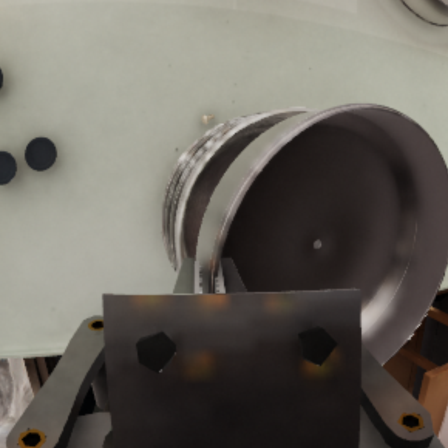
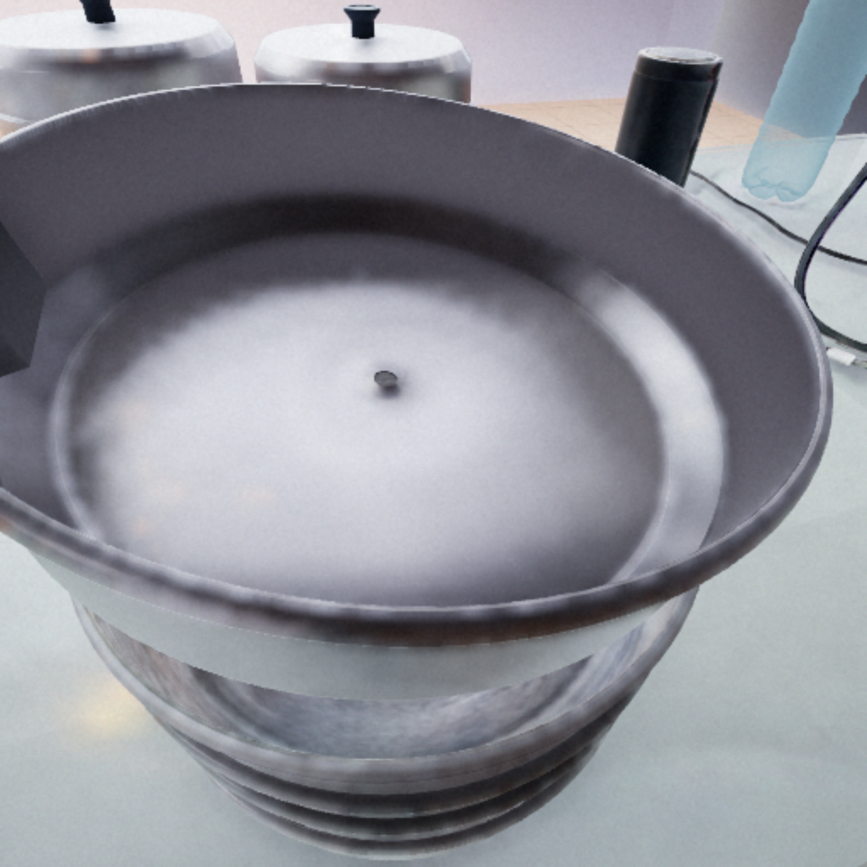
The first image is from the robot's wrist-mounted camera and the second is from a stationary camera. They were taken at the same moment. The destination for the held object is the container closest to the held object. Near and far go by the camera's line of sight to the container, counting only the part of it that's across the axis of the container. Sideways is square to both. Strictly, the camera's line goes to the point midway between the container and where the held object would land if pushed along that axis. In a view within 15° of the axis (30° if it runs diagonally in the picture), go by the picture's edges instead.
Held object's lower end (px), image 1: (316, 243)
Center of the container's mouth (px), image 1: (304, 236)
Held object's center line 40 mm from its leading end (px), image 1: (362, 267)
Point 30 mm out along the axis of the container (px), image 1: (330, 248)
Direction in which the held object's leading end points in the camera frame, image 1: [-0.49, -0.26, 0.84]
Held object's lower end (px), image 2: (384, 384)
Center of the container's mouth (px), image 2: (395, 438)
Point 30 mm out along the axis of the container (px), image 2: (392, 342)
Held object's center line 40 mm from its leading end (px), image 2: (401, 224)
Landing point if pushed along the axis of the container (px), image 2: (387, 439)
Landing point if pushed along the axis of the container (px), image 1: (300, 236)
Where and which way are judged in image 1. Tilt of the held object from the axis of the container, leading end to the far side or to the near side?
Near side
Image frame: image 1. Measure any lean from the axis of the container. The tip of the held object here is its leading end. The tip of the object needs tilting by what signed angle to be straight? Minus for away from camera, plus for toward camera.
-7°
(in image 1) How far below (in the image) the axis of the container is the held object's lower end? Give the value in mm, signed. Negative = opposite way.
0.9
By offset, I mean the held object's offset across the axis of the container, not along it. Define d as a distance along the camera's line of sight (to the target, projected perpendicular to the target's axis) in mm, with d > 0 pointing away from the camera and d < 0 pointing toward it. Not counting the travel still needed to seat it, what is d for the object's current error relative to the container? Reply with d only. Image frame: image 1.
-2.0
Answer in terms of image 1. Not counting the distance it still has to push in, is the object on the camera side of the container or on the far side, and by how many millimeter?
On the camera side, 2.0 mm.
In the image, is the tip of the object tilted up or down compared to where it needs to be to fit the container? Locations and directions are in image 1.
up
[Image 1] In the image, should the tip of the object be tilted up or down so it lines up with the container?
down
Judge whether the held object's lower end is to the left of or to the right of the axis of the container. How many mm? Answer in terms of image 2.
Left, 2.2 mm
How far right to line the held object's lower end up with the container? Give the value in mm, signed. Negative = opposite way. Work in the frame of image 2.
2.2
